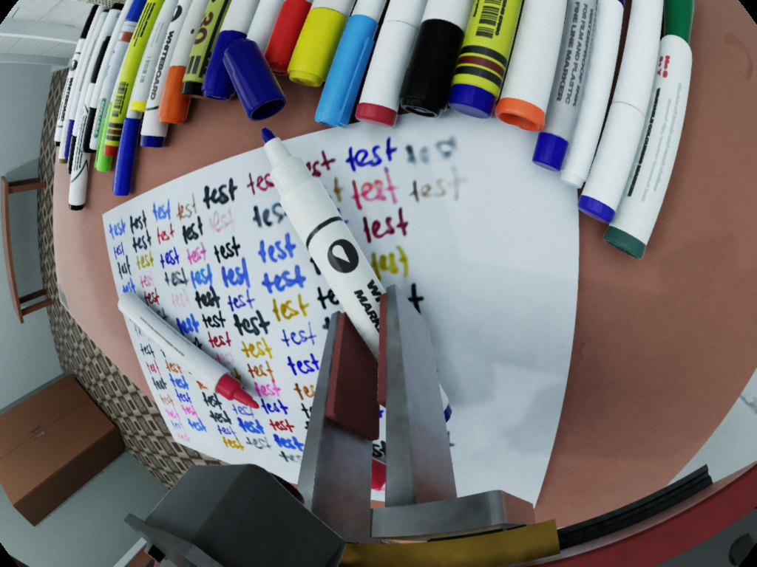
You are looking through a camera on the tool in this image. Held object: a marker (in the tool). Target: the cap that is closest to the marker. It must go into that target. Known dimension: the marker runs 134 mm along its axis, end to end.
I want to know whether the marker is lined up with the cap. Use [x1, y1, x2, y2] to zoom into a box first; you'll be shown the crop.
[190, 60, 320, 190]
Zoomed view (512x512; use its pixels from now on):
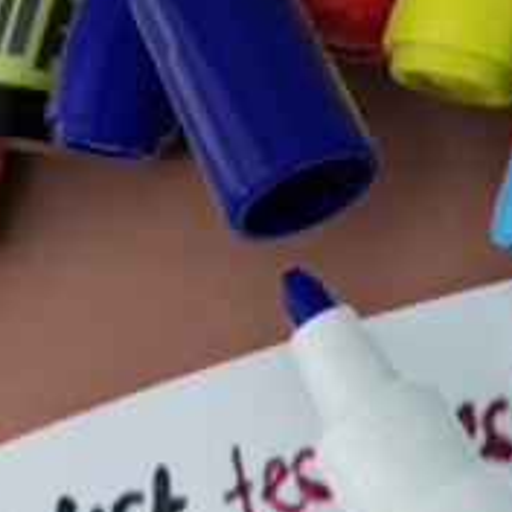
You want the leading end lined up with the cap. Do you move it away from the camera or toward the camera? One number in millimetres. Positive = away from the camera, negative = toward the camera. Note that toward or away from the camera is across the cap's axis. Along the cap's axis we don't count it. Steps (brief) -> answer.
Leading end at [287, 266], cap at [306, 197]
Gap along the axis ≈ 9.3 mm
Pushed straight in, it lands at [250, 186]
Its miss has a component of 35.1 px toward the camera
Scale that way ≈ 4.14 px/mm
Offset = 35.1 / 4.14 = 8.5 mm
=> 8.5
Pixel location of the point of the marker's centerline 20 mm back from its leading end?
[390, 446]
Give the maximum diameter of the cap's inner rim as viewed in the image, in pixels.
139 px
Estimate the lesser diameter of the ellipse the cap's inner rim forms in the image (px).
53 px
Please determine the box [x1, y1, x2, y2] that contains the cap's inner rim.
[243, 157, 369, 236]
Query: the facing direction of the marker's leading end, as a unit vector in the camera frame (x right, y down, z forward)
[-0.49, -0.84, -0.23]
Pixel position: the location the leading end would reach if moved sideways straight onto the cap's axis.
[343, 273]
